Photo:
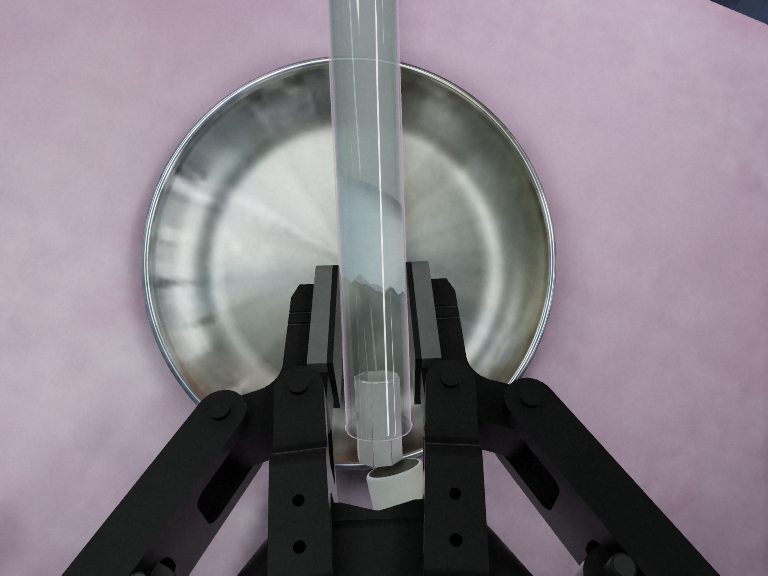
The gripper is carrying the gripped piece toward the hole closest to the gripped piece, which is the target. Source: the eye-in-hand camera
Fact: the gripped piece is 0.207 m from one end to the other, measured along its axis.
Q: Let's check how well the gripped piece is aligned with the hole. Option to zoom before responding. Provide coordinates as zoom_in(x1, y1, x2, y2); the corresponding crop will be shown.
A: zoom_in(310, 280, 510, 480)
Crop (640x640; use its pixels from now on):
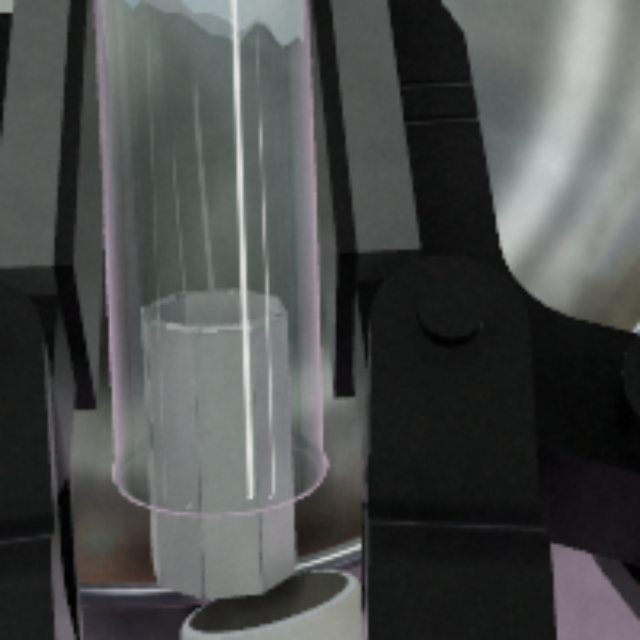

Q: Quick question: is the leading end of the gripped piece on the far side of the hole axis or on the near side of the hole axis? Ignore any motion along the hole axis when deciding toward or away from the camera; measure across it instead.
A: Far side

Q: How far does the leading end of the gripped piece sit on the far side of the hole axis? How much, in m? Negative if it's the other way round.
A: 0.0026

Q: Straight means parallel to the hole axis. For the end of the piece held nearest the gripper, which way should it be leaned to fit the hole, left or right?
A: left

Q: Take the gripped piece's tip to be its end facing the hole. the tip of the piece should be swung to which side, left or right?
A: right

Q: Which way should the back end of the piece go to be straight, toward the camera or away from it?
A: Away from the camera, by 12°.

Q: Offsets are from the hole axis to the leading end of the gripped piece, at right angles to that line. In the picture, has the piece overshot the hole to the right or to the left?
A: It has overshot to the left.

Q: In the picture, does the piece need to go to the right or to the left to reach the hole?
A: It needs to go to the right.
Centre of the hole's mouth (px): [268, 601]
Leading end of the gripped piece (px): [223, 566]
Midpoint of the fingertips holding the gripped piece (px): [204, 64]
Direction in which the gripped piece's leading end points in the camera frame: [0.04, 0.99, 0.14]
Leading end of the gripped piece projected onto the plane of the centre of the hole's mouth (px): [233, 604]
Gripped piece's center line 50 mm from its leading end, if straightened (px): [93, 75]
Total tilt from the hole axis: 17 degrees
